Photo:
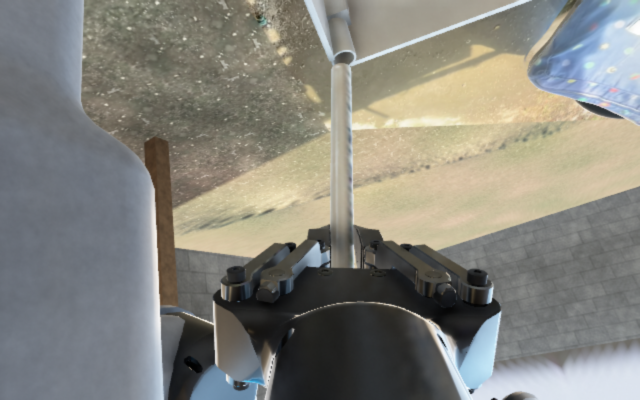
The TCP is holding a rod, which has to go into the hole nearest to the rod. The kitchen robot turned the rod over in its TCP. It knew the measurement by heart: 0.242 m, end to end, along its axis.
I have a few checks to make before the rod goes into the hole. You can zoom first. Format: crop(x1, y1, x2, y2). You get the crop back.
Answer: crop(300, 30, 410, 140)
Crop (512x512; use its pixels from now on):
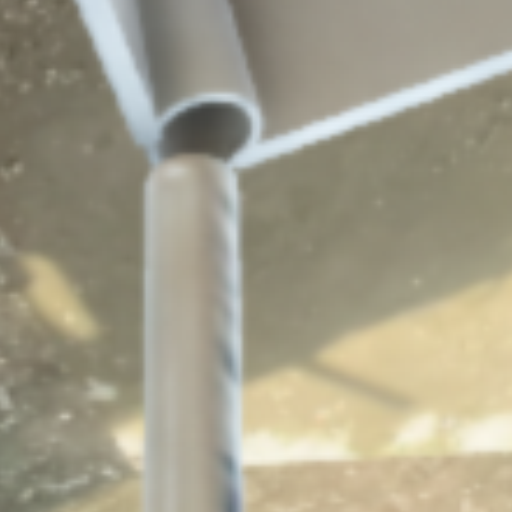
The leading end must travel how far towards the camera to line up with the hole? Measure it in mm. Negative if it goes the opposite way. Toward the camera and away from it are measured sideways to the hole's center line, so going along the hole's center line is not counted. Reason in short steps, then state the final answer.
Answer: Leading end at (191, 184), hole at (203, 137)
Gap along the axis ≈ 3.4 mm
Pushed straight in, it lands at (186, 167)
Its miss has a component of 22.6 px further from the camera
Scale that way ≈ 4.34 px/mm
Offset = 22.6 / 4.34 = 5.2 mm
Answer: +5.2
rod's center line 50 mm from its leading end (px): (192, 464)
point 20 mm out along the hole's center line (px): (233, 243)
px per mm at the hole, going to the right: 6.6
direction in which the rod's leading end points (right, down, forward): [0.02, -0.93, 0.36]
